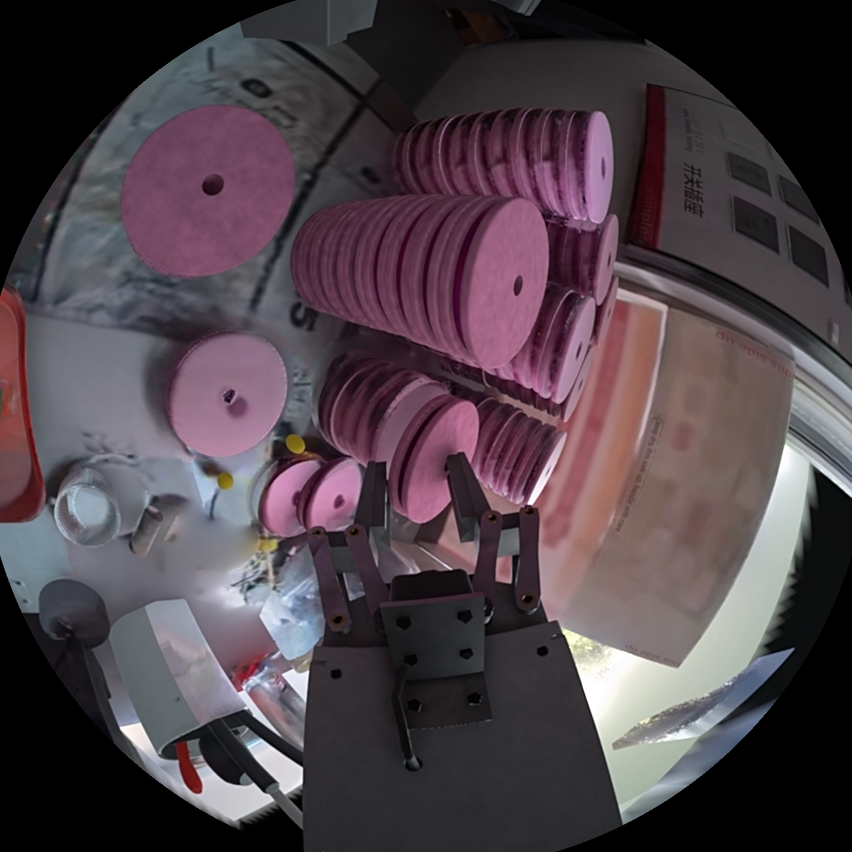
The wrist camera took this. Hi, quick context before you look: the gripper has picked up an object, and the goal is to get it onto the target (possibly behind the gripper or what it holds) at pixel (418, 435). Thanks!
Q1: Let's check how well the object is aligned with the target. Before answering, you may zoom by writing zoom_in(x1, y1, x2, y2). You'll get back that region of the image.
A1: zoom_in(250, 310, 480, 540)
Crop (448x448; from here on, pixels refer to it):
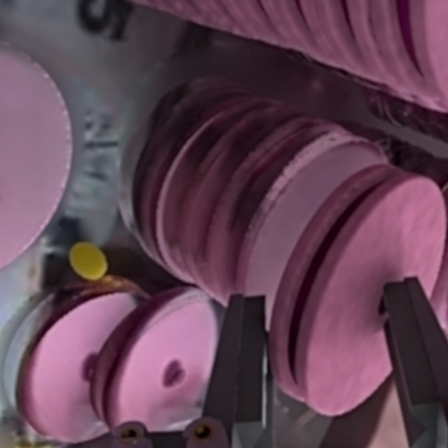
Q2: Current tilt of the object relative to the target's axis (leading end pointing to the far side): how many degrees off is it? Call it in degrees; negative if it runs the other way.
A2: -0.8
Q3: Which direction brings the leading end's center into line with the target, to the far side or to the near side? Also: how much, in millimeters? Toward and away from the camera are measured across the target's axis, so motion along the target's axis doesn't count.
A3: Far side, 16 mm
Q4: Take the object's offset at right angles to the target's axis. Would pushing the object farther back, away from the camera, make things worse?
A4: No
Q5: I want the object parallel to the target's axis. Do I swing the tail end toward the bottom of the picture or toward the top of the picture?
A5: Down
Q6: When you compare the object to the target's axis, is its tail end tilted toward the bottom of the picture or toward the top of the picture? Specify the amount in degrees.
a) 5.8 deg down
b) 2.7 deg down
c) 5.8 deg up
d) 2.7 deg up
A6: c
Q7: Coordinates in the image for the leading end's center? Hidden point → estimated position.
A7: (348, 283)
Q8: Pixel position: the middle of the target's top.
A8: (327, 244)
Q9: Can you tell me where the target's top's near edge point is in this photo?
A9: (270, 209)
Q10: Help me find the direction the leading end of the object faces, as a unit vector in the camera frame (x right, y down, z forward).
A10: [-0.82, -0.33, 0.47]
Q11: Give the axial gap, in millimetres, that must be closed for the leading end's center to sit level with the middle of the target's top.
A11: 25 mm
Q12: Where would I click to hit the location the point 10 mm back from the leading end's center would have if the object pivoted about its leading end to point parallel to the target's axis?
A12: (370, 297)
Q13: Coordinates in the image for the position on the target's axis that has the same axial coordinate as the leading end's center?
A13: (376, 273)
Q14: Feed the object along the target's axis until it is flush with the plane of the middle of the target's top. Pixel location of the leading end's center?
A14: (297, 253)
